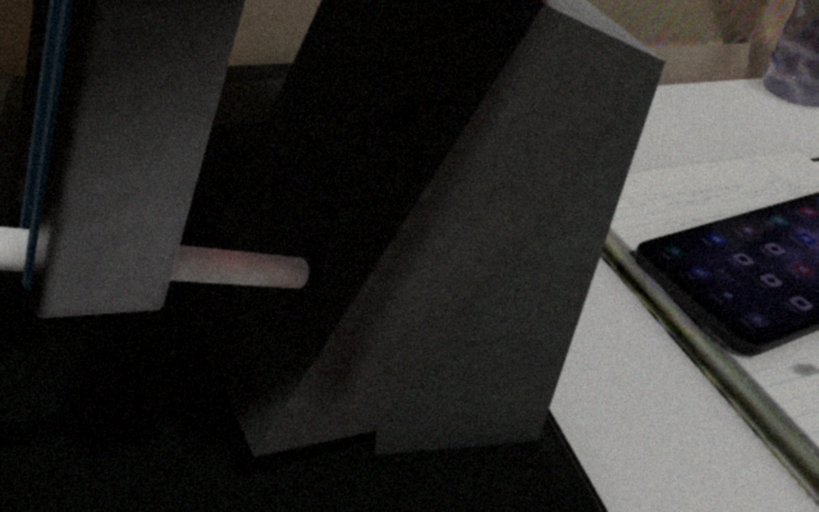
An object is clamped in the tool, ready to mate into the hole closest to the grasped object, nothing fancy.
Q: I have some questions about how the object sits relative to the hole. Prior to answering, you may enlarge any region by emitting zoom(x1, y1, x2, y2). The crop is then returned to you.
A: zoom(140, 170, 330, 360)
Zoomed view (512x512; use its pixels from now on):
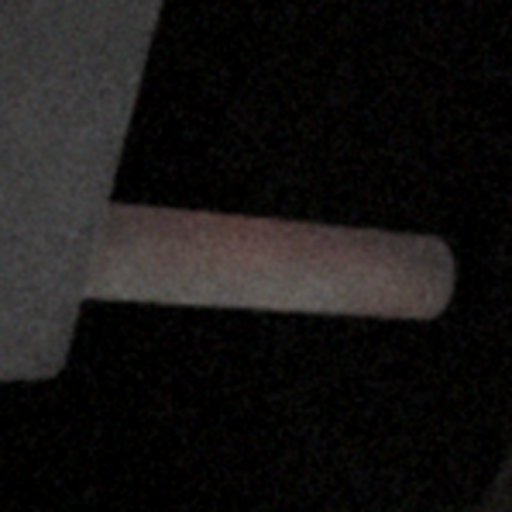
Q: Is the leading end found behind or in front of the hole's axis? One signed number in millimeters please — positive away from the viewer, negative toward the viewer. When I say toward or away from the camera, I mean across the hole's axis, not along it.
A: 1.5
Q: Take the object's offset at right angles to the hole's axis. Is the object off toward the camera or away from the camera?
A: away from the camera
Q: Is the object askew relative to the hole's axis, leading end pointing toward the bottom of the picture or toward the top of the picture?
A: down
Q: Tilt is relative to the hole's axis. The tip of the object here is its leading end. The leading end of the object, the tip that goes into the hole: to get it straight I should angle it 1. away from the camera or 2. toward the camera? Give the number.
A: 2
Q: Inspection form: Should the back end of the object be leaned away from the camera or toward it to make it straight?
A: The back end should be leaned 3° away from the camera.
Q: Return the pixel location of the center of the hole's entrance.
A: (467, 258)
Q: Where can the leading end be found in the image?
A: (433, 278)
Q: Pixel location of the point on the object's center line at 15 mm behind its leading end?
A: (273, 264)
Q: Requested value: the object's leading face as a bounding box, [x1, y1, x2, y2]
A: [408, 236, 459, 319]
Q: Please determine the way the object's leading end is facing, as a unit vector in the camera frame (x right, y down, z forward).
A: [0.69, 0.09, 0.72]
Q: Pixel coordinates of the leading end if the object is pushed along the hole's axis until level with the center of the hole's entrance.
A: (456, 278)
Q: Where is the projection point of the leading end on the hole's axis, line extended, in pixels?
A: (444, 258)
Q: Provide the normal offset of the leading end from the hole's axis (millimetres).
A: 2.2
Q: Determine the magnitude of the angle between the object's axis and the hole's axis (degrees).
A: 5
